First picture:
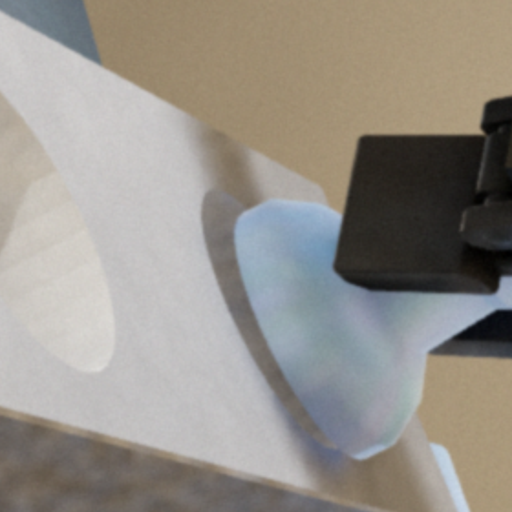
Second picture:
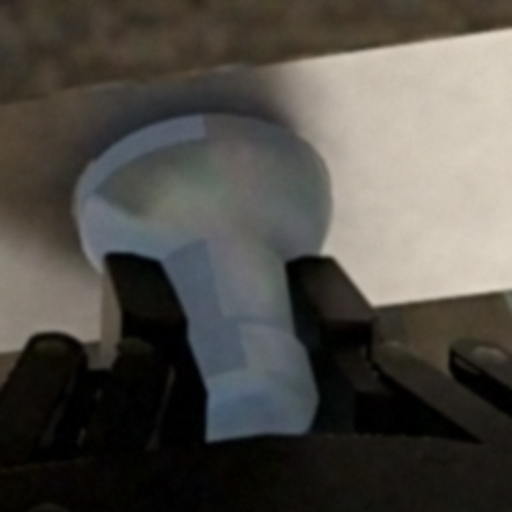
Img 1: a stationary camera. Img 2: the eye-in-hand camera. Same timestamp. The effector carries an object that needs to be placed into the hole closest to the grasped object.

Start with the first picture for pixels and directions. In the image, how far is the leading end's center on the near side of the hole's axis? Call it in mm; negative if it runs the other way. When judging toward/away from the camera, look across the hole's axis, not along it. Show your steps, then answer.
The first picture: leading end at (305, 335), hole at (277, 318)
The second picture: leading end at (201, 200), hole at (200, 202)
Let g be the gap along the axis, d the offset away from the first picture's camera, and s the offset downward in the first picture
s ≈ 3.6 mm
In the first picture it looks 2.3 mm out along the axis: 0.96 g + 0.26 d = 2.3
In the second picture it looks 0.2 mm across the axis (right is positive): -0.97 d - 0.25 s = 0.2
Solving: g = 2.7 mm, d = -1.1 mm
Final answer: 1.1
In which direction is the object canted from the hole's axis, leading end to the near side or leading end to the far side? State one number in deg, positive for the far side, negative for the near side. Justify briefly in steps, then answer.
If it were straight, the object would be seen about 75° from end-on
It's seen about 75° from end-on
Its back end leans 75 - 75 = 0°
Final answer: 0
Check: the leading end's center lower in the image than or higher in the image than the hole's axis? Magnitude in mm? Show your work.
Leading end at (305, 335), hole at (277, 318)
Gap along the axis ≈ 2.7 mm
Pushed straight in, it lands at (287, 344)
Its miss has a component of 28.1 px toward the bottom of the picture
Scale that way ≈ 7.77 px/mm
Offset = 28.1 / 7.77 = 3.6 mm
Final answer: 3.6 mm lower
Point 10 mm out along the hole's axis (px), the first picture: (344, 284)
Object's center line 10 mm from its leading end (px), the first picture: (373, 301)
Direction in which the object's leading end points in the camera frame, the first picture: [-0.87, 0.43, 0.23]
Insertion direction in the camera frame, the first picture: [-0.87, 0.43, 0.23]
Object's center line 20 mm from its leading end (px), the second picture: (228, 325)
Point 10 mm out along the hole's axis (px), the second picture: (213, 261)
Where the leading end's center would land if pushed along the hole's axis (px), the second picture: (198, 185)
